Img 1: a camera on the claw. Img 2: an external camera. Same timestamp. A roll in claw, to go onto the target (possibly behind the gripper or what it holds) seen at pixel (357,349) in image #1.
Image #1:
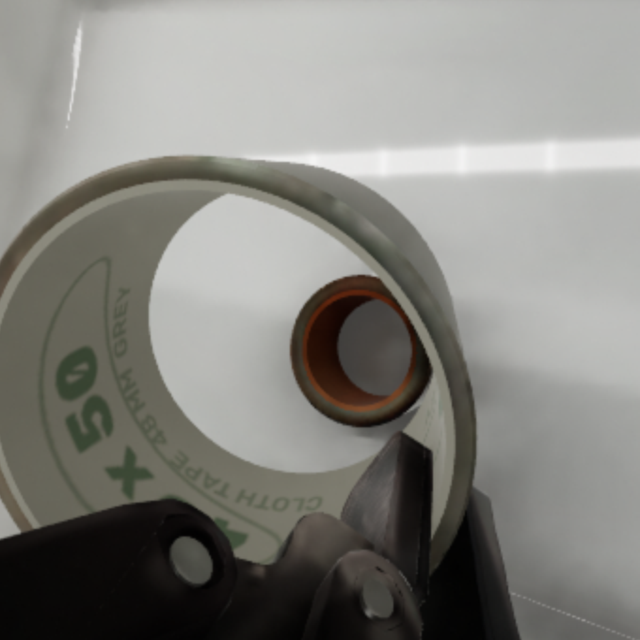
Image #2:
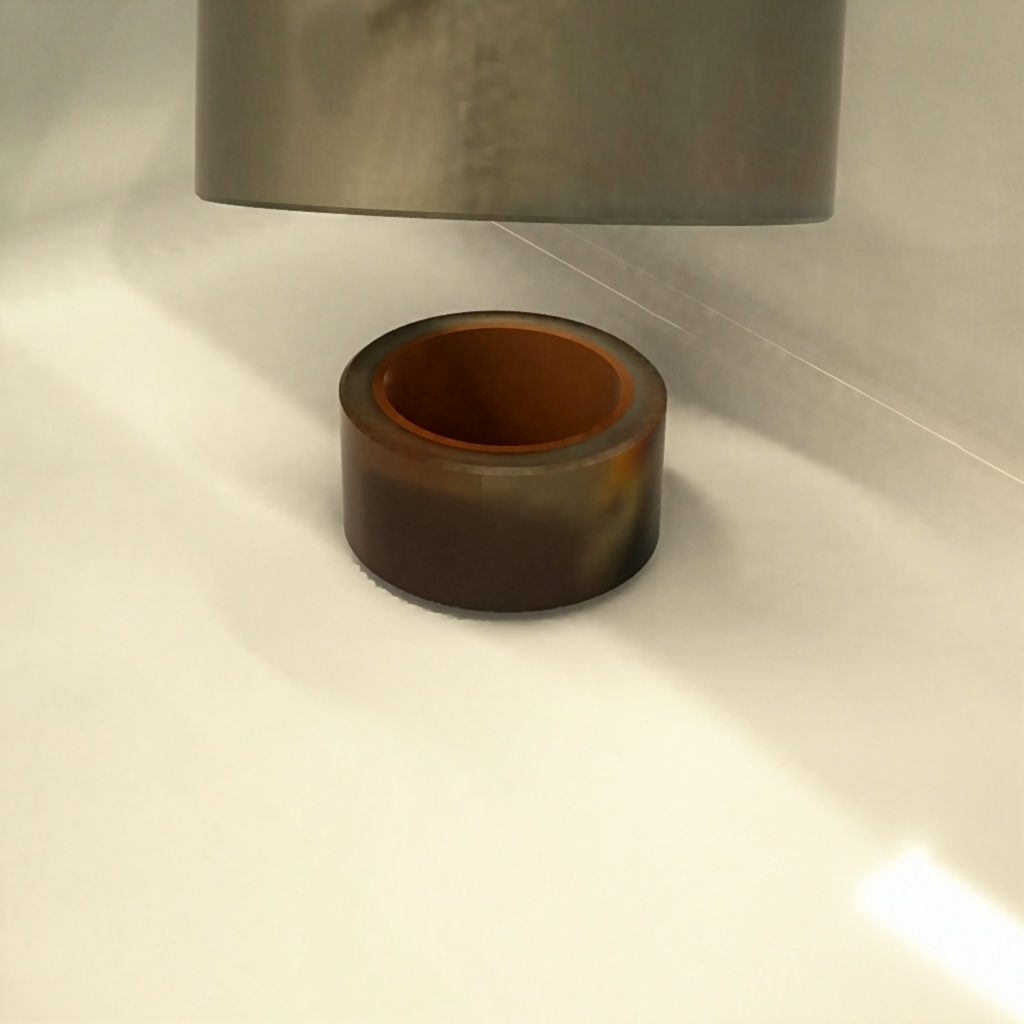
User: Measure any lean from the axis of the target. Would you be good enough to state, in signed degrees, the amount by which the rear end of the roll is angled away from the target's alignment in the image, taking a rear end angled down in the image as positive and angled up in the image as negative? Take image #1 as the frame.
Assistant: +19°
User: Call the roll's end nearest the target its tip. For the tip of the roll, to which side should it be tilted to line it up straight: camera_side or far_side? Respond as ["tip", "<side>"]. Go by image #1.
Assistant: ["tip", "camera_side"]
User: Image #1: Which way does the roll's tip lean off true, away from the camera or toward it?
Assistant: Away
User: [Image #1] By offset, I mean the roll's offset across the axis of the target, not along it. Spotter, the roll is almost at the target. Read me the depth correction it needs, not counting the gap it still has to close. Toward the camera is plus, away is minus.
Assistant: +6 mm
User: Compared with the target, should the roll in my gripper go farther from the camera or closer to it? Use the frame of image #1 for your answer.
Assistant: It should go closer to the camera.
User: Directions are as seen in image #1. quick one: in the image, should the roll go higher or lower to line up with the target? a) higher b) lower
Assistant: b
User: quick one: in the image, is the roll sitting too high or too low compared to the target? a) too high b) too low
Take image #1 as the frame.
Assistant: a
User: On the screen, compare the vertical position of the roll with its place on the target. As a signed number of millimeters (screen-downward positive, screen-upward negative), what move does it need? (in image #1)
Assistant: +5 mm
